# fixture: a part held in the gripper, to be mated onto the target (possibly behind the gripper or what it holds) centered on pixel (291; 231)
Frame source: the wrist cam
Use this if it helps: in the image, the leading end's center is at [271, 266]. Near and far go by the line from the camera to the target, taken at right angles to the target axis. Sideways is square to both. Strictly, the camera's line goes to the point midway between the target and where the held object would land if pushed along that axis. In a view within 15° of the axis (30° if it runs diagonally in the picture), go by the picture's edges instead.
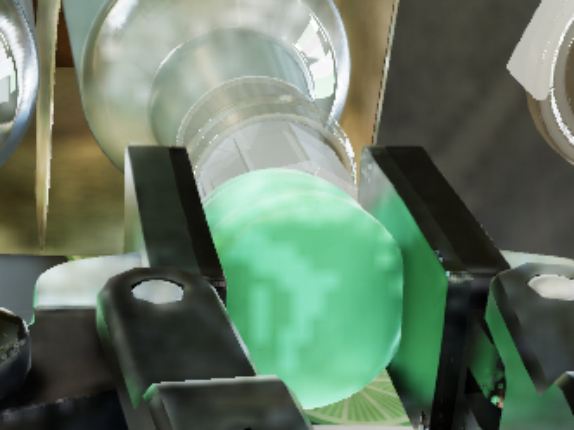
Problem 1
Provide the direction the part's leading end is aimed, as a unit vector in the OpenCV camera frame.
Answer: [-0.04, -0.23, 0.97]
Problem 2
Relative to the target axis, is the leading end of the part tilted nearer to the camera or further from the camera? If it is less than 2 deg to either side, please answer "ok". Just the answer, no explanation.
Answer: Further
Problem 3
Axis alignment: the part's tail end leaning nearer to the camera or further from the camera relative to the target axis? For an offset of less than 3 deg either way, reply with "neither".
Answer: Nearer
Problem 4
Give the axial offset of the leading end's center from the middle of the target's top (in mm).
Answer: 9.9
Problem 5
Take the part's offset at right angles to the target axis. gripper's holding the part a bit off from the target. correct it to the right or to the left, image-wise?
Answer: to the right
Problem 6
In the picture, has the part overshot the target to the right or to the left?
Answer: It has overshot to the left.
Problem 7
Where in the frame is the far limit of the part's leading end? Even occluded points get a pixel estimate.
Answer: [313, 350]
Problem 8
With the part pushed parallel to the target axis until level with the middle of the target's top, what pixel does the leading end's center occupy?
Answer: [257, 233]
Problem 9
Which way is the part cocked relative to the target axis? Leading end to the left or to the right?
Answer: Left
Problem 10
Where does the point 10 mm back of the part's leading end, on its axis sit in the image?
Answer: [288, 287]
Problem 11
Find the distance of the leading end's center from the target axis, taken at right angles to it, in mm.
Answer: 4.5
